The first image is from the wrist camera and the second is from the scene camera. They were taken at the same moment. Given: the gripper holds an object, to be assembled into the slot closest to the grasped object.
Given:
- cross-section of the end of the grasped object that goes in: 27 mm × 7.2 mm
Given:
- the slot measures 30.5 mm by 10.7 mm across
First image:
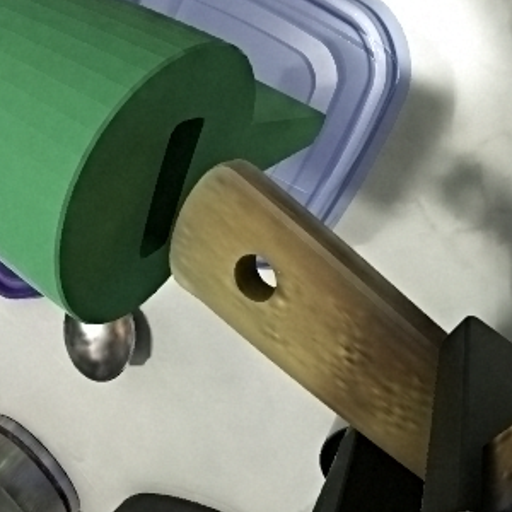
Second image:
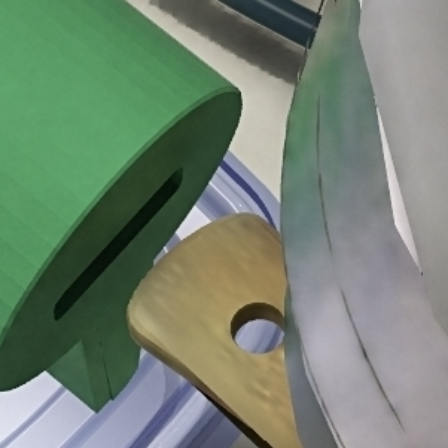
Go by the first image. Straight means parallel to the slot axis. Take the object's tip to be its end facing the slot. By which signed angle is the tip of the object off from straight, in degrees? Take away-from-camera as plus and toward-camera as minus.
+2.2°

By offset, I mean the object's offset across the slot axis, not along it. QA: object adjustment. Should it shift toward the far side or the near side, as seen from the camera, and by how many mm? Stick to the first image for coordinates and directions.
Far side, 6 mm

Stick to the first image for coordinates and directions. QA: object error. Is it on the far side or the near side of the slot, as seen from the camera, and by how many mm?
Near side, 6 mm

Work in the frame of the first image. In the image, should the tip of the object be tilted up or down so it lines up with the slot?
down
